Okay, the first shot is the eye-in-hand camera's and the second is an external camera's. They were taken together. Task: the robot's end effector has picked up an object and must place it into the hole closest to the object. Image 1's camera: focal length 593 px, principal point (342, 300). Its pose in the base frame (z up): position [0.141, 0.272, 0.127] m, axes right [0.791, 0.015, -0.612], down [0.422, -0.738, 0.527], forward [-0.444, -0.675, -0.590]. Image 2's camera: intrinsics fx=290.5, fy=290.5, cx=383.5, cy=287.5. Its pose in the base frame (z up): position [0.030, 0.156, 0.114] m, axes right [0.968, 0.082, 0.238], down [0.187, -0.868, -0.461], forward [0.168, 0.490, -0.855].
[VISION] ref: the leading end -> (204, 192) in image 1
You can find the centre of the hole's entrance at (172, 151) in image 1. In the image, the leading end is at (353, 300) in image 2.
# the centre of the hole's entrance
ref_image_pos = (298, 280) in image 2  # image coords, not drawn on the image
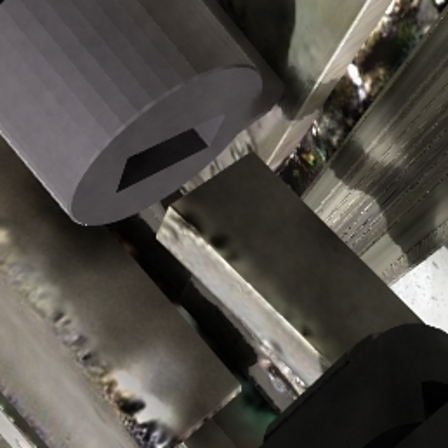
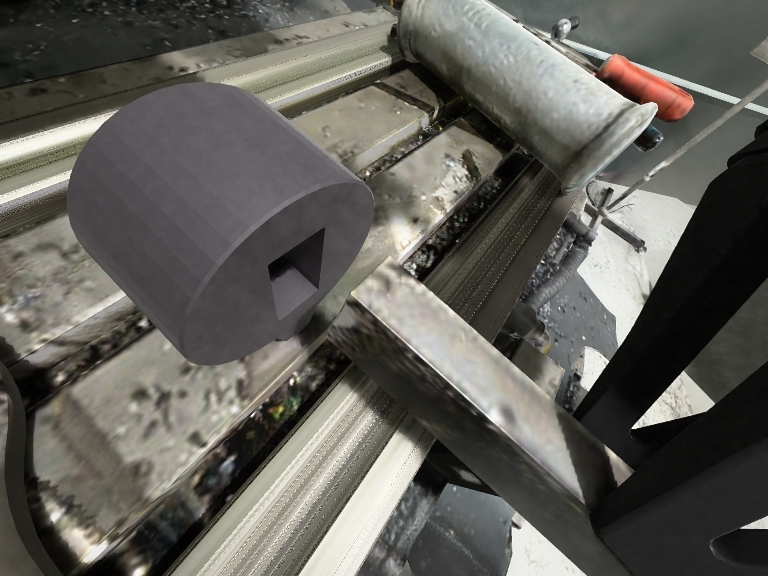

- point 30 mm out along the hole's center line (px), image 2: (381, 356)
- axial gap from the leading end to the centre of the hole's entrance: 15.0 mm
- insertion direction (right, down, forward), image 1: [-0.64, -0.77, -0.03]
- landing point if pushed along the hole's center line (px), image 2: (313, 263)
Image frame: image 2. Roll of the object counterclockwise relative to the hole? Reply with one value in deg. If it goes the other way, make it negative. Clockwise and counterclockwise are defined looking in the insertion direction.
-2
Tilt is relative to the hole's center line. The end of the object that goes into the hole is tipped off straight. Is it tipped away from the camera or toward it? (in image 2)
toward
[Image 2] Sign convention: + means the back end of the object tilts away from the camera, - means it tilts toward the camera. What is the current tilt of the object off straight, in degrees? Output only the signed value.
+6
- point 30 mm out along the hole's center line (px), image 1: (246, 240)
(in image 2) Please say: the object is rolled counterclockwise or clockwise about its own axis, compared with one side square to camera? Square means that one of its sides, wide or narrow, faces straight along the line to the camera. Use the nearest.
clockwise
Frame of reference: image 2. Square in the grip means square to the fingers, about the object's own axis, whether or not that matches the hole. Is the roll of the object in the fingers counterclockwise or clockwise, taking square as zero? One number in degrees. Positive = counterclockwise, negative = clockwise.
36
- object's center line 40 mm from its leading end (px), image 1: (317, 303)
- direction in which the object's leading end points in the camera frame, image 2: [-0.75, -0.67, 0.05]
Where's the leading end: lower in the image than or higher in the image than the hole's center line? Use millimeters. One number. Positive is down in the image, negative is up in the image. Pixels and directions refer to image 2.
-5.9
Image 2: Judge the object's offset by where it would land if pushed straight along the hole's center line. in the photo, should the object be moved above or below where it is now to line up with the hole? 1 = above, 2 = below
2
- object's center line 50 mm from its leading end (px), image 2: (500, 432)
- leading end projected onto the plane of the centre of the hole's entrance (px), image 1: (166, 146)
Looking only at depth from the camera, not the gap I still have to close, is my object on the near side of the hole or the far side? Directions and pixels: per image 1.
It's on the near side.
